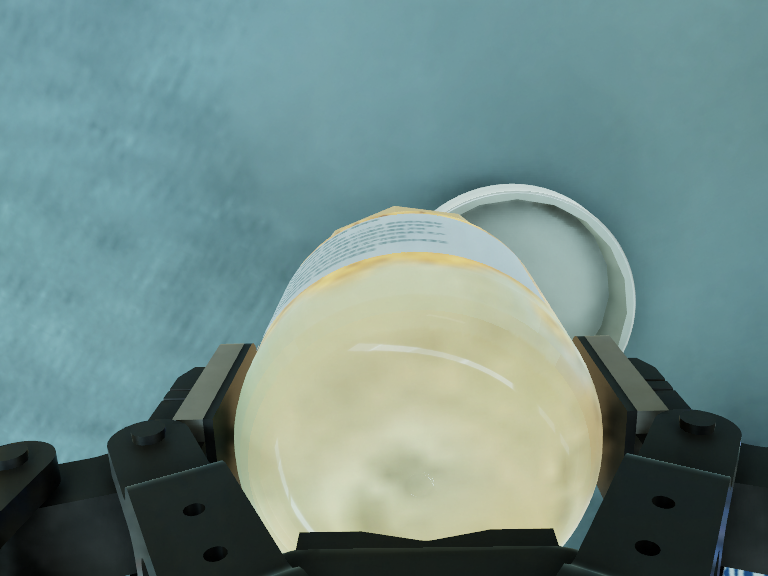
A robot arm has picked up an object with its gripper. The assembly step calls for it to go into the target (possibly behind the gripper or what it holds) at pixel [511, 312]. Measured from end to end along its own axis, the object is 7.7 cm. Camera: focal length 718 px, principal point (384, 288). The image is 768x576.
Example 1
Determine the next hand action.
Move the object 27.7 mm right and 8.2 mm away from the camera. Then push it straight in.
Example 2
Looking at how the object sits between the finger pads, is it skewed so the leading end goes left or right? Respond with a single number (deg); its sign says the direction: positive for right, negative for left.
0
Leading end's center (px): (410, 322)
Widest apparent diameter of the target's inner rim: 229 px
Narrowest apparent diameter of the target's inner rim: 211 px
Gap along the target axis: 13.2 mm
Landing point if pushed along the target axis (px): (410, 306)
